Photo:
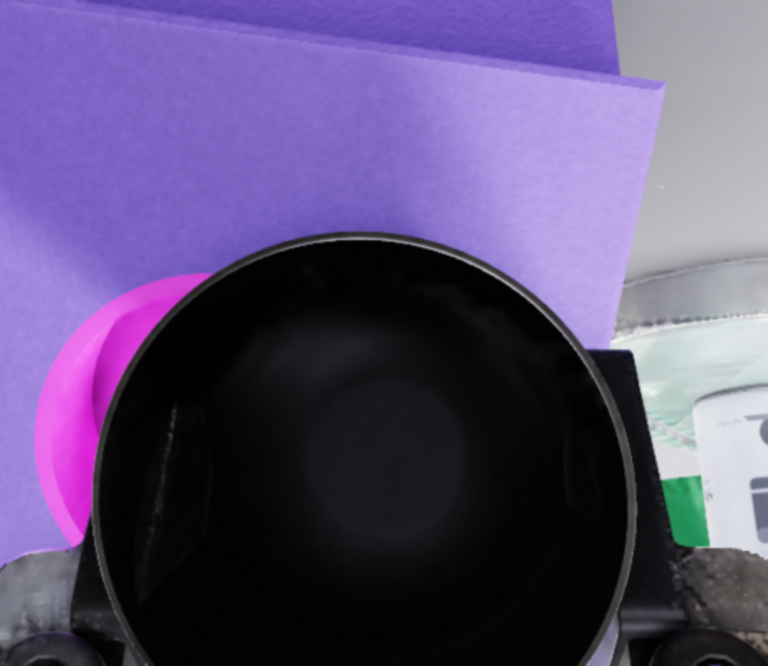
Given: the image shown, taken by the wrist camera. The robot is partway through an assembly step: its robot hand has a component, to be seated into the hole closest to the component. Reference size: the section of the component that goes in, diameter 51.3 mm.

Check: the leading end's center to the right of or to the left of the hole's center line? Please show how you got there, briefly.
Leading end at [385, 452], hole at [217, 455]
Gap along the axis ≈ 5.9 mm
Pushed straight in, it lands at [385, 438]
Its miss has a component of 160.7 px to the right
Scale that way ≈ 6.51 px/mm
Offset = 160.7 / 6.51 = 24.7 mm
Final answer: right

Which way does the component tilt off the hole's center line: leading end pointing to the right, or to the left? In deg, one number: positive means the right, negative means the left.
7

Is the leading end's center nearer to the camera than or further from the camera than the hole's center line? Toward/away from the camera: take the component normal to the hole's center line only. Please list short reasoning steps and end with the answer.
Leading end at [385, 452], hole at [217, 455]
Gap along the axis ≈ 5.9 mm
Pushed straight in, it lands at [385, 438]
Its miss has a component of 53.1 px nearer to the camera
Scale that way ≈ 6.09 px/mm
Offset = 53.1 / 6.09 = 8.7 mm
Final answer: nearer

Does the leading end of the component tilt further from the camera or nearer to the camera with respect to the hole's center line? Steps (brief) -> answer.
If it were straight, the component would be seen about 21° from end-on
It's seen about 6° from end-on
Its tail end leans 21 - 6 = 15° nearer to the camera, so its leading end points further from the camera
Final answer: further
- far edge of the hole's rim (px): [188, 603]
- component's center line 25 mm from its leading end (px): [374, 470]
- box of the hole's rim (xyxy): [51, 291, 386, 607]
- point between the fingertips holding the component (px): [376, 384]
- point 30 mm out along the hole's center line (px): [179, 543]
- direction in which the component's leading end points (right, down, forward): [0.12, 0.02, 0.99]
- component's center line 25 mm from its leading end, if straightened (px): [386, 526]
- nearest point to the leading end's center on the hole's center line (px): [211, 470]
